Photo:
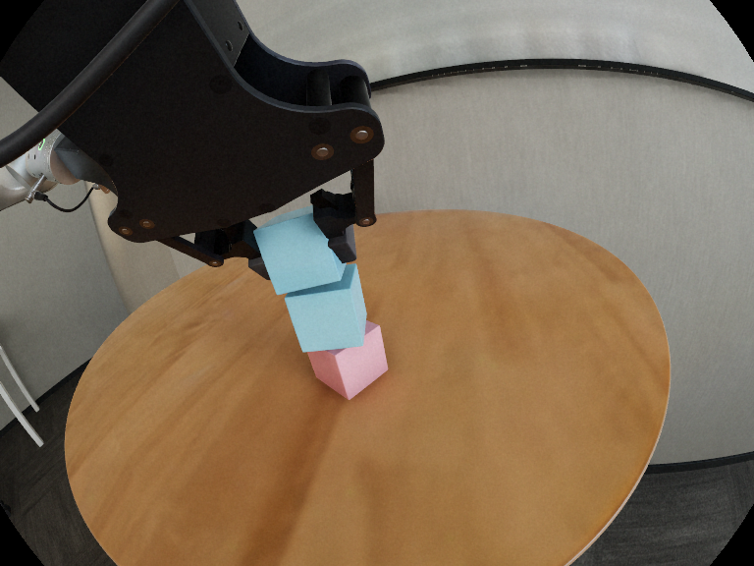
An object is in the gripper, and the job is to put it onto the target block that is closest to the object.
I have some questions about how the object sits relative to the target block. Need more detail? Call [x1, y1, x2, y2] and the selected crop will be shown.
[240, 180, 390, 330]
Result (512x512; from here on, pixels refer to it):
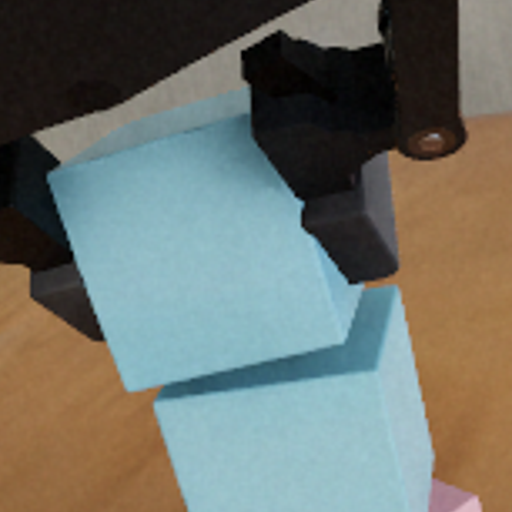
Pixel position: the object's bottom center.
(256, 324)
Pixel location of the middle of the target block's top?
(282, 337)
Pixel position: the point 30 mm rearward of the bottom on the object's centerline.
(187, 115)
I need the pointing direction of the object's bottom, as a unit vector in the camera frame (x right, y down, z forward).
[0.24, 0.89, 0.39]
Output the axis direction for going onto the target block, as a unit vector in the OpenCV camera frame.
[0.16, 0.90, 0.40]
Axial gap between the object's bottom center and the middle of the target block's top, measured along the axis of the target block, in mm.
2.6 mm
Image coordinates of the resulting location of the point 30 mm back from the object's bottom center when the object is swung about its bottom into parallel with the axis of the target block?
(204, 111)
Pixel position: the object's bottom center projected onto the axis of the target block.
(278, 320)
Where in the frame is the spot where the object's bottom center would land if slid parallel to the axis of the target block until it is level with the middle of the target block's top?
(261, 341)
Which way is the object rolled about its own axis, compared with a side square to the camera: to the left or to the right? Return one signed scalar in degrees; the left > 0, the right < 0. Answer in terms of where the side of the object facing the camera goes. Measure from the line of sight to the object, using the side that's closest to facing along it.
19
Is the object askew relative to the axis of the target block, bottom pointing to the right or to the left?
right
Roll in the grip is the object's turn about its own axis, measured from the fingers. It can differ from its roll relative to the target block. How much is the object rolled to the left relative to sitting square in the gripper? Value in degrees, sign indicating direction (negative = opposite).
-1
